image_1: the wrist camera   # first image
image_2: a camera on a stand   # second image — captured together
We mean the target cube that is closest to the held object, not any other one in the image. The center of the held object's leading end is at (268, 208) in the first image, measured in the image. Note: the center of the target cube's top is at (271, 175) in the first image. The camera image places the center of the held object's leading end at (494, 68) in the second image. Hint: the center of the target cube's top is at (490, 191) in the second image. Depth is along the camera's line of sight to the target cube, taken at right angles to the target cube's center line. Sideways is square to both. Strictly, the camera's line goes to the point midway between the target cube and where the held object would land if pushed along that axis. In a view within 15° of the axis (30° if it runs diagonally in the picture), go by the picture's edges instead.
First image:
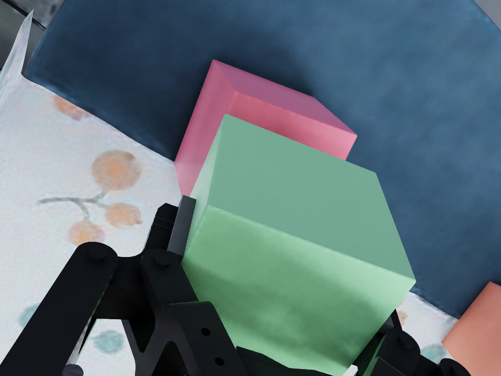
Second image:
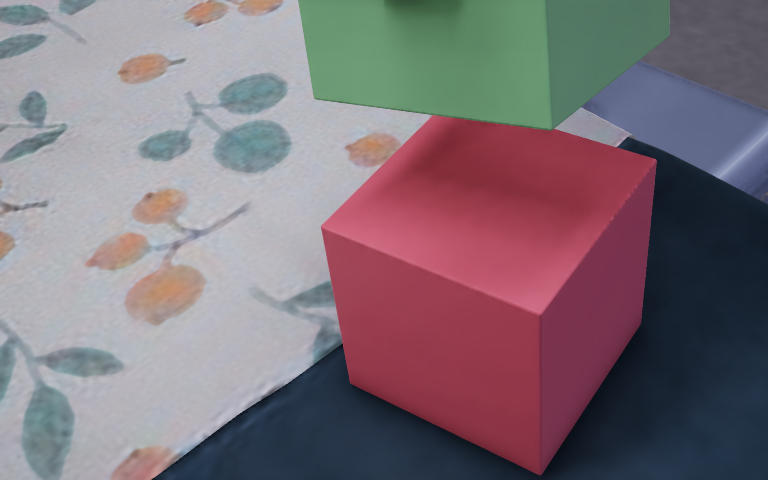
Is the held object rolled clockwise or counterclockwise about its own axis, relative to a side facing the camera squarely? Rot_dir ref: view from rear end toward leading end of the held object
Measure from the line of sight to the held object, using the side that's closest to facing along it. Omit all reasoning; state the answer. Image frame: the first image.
Clockwise
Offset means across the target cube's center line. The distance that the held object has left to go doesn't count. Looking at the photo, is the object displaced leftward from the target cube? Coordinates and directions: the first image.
Yes
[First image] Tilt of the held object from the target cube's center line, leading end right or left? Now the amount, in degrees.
15° right
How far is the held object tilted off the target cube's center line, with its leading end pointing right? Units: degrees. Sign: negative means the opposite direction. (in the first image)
15
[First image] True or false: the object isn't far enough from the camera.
True
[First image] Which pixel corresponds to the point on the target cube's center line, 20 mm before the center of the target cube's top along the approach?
(282, 193)
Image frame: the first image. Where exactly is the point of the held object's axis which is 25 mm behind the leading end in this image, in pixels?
(268, 241)
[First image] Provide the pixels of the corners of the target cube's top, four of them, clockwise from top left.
(234, 89), (359, 134), (302, 247), (183, 217)
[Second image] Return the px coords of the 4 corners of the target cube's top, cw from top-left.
(317, 226), (450, 95), (659, 158), (541, 316)
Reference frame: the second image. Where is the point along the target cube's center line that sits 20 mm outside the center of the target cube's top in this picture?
(487, 135)
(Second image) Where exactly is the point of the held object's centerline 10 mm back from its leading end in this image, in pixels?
(491, 31)
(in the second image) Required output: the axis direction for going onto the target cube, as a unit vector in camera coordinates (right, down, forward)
[0.10, 0.73, 0.67]
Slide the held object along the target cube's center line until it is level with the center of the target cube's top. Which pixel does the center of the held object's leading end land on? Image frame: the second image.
(497, 168)
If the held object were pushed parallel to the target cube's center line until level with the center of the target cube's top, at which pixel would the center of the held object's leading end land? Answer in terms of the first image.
(252, 176)
